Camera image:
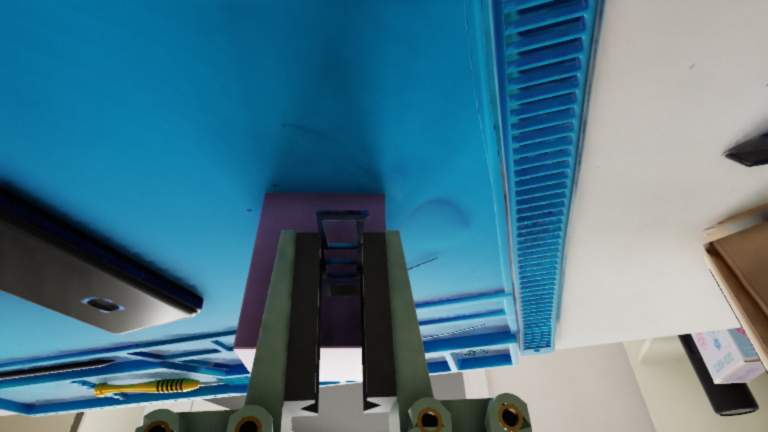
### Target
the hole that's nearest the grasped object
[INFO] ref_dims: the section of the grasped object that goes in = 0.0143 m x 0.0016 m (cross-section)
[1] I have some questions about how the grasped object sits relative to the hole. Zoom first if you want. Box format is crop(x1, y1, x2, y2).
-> crop(270, 180, 420, 330)
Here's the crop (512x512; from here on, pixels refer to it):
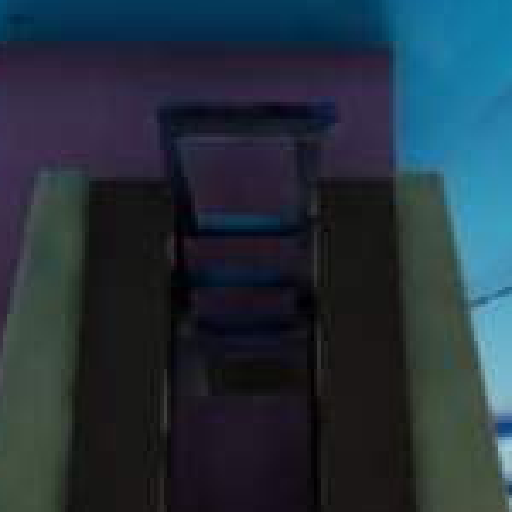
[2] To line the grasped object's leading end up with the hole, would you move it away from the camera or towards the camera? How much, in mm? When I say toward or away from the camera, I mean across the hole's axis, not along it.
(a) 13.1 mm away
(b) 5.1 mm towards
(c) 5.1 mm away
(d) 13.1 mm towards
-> b
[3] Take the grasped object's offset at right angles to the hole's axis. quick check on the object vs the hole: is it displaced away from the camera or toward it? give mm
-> away from the camera, 5.1 mm
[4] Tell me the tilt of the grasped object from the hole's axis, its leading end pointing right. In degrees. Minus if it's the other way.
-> -1.0
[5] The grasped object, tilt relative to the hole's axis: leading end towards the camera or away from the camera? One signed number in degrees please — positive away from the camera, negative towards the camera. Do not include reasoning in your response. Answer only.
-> -0.6
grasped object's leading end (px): [245, 328]
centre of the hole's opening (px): [281, 376]
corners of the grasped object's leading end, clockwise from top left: [181, 322], [309, 321], [309, 334], [180, 335]
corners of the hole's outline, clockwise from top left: [202, 358], [360, 357], [361, 394], [200, 395]
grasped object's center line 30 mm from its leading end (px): [236, 162]
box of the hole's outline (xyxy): [200, 357, 361, 395]
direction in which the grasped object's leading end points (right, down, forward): [-0.05, 0.62, 0.78]
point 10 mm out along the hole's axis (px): [279, 330]
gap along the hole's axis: 2.1 mm
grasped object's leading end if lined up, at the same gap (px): [280, 367]
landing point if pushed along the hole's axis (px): [246, 337]
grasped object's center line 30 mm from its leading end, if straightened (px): [230, 165]
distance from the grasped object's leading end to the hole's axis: 6.1 mm
